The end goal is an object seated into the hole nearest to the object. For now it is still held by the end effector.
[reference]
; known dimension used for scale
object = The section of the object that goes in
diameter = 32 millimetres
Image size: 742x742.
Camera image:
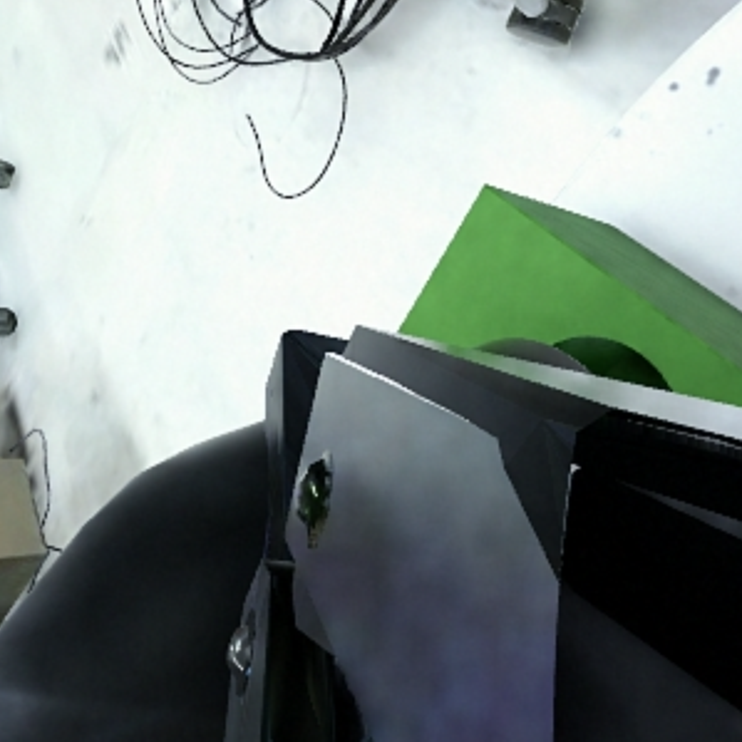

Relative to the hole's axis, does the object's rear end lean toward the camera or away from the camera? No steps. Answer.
toward
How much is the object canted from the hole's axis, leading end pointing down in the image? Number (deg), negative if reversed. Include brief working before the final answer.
Leading end at (528, 437)
50 mm back along its center line: (313, 561)
If it were straight, that would be at (281, 439)
The difference has a component of 122.0 px down in the image
At about 9.31 px/mm, that's 122.0 / 9.31 = 13.1 mm
Its rear end leans asin(13.1 / 50) = 15° that way, so its leading end points up in the image
Answer: -15
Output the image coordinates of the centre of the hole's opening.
(587, 433)
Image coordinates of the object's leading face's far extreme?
(444, 439)
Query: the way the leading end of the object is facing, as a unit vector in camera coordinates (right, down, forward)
[0.67, -0.10, 0.74]
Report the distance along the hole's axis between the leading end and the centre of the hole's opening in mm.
18.2 mm
